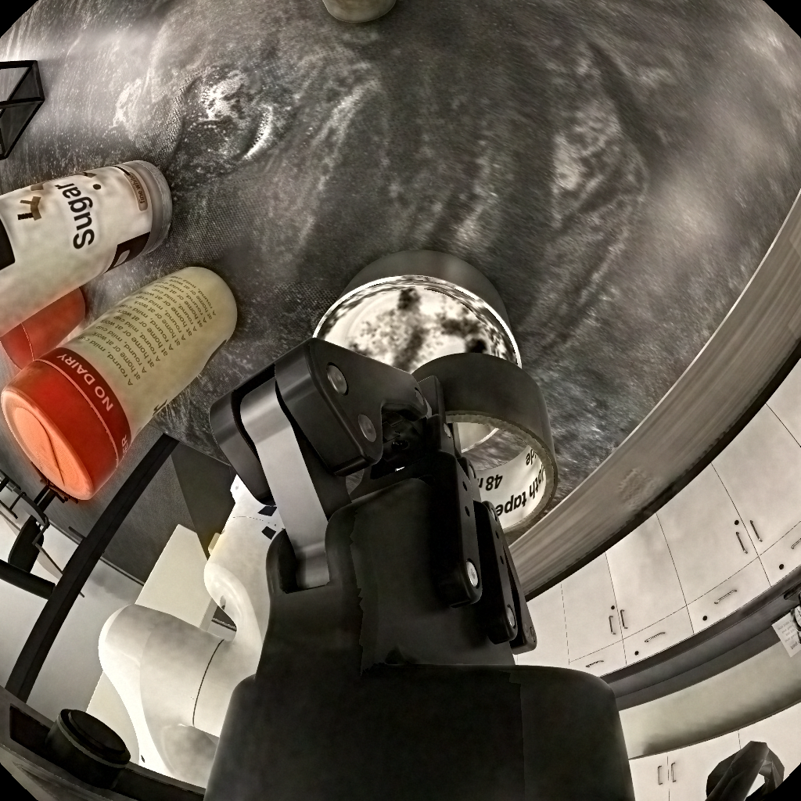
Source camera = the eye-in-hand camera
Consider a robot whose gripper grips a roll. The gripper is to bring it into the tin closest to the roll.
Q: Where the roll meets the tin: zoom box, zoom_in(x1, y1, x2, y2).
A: zoom_in(250, 130, 700, 580)
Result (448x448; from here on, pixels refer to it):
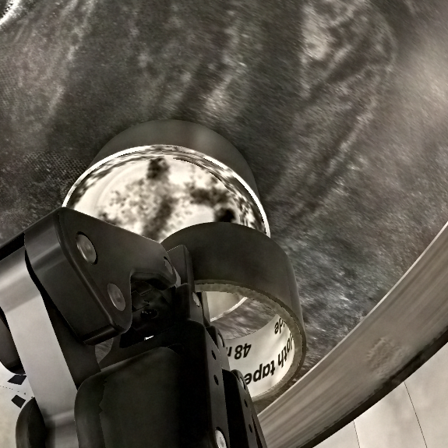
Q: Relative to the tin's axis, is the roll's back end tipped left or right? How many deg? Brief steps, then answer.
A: Leading end at [219, 290]
20 mm back along its center line: [217, 314]
If it were straight, that would be at [219, 314]
The difference has a component of 2.5 px left
At about 1.9 px/mm, that's 2.5 / 1.9 = 1.3 mm
Its back end leans asin(1.3 / 20) = 4° that way, so its leading end points right
Answer: Left, 4 deg
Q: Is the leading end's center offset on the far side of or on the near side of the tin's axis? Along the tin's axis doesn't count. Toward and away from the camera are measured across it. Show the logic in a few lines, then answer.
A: Leading end at [219, 290], tin at [161, 250]
Gap along the axis ≈ 4.7 mm
Pushed straight in, it lands at [218, 285]
Its miss has a component of 31.2 px to the far side
Scale that way ≈ 1.46 px/mm
Offset = 31.2 / 1.46 = 21.4 mm
Answer: Far side
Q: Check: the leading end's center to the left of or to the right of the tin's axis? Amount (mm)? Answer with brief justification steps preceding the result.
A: Leading end at [219, 290], tin at [161, 250]
Gap along the axis ≈ 4.7 mm
Pushed straight in, it lands at [218, 285]
Its miss has a component of 59.4 px right
Scale that way ≈ 1.79 px/mm
Offset = 59.4 / 1.79 = 33.2 mm
Answer: Right, 33.2 mm
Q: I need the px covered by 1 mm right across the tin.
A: 1.8
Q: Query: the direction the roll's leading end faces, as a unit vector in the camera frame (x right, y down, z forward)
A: [0.19, -0.57, 0.80]
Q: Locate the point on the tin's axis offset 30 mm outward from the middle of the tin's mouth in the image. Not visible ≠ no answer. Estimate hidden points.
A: [155, 284]
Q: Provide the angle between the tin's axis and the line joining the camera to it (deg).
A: 33 deg
